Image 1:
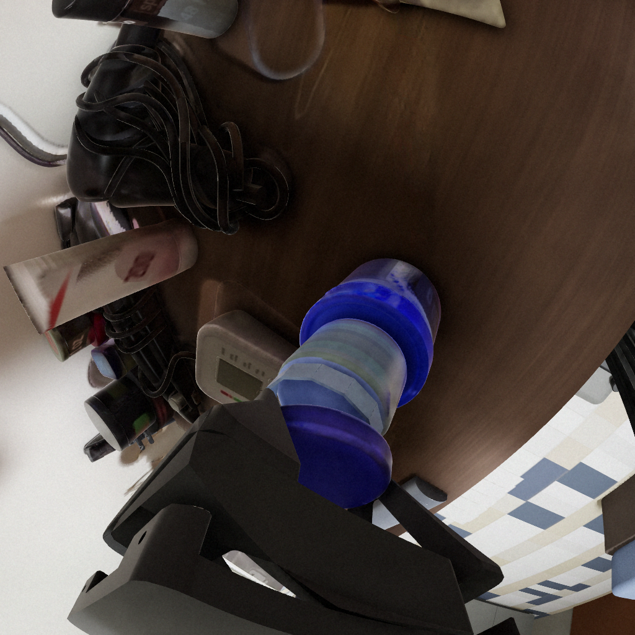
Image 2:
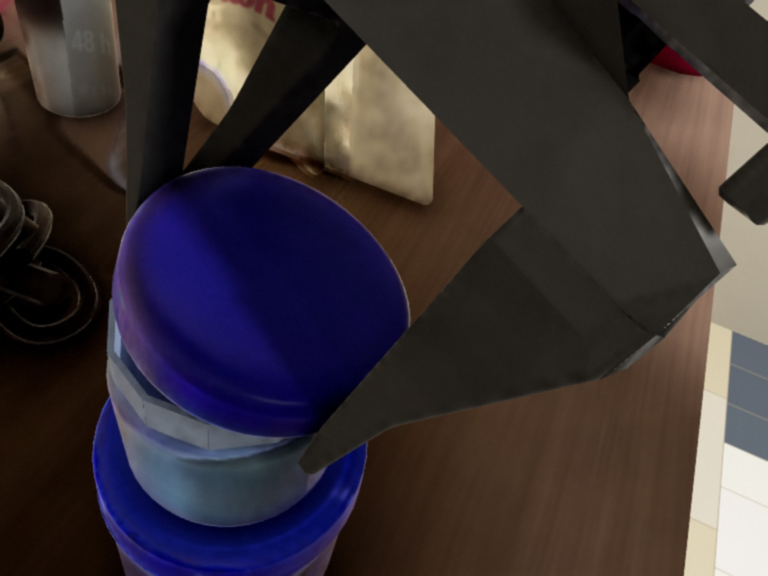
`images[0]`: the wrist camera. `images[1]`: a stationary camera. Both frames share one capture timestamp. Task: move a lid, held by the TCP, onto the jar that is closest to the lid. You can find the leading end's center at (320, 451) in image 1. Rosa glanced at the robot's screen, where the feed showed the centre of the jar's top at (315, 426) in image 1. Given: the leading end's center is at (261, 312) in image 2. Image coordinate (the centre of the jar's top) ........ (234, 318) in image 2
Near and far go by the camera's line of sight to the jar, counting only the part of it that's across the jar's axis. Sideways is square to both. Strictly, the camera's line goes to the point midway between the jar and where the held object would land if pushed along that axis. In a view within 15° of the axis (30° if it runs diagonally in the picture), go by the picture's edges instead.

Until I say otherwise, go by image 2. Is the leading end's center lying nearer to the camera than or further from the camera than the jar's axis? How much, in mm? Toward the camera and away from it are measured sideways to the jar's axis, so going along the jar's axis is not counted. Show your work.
Image 2: leading end at (261, 312), jar at (234, 318)
Image 1: leading end at (320, 451), jar at (315, 426)
Let g be the gap along the axis, d the offset away from image 2's camera, and s the offset to the right in image 2
s ≈ 5.6 mm
In image 2 it looks 1.2 mm out along the axis: 0.63 g + 0.78 d - 0.02 s = 1.2
In image 1 it looks 7.4 mm out along the axis: 0.8 g - 0.49 d - 0.33 s = 7.4
Solving: g = 8.4 mm, d = -5.1 mm
Answer: 5.1 mm nearer
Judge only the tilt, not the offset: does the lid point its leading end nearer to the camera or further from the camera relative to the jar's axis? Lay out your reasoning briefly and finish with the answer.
Leading end at (261, 312)
10 mm back along its center line: (275, 284)
If it were straight, that would be at (263, 280)
The difference has a component of 2.3 px nearer to the camera
At about 3.74 px/mm, that's 2.3 / 3.74 = 0.6 mm
Its rear end leans asin(0.6 / 10) = 3° that way, so its leading end points further from the camera
Answer: Further
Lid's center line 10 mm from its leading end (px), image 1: (315, 470)
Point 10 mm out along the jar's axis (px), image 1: (304, 442)
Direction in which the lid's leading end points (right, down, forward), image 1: [0.20, -0.48, 0.85]
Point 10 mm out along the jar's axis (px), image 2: (234, 288)
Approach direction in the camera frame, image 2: [-0.17, 0.66, 0.73]
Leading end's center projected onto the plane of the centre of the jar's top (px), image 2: (259, 337)
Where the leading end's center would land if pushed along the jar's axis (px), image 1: (329, 437)
